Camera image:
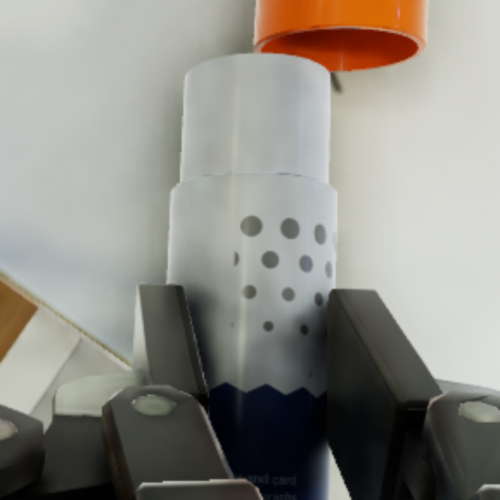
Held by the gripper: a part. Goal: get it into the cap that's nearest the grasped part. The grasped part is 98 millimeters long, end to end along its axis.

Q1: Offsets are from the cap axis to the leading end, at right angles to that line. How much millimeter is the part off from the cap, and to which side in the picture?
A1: 12.8 mm to the left

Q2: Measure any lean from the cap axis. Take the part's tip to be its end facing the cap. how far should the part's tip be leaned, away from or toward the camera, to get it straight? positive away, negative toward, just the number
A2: -6.0°
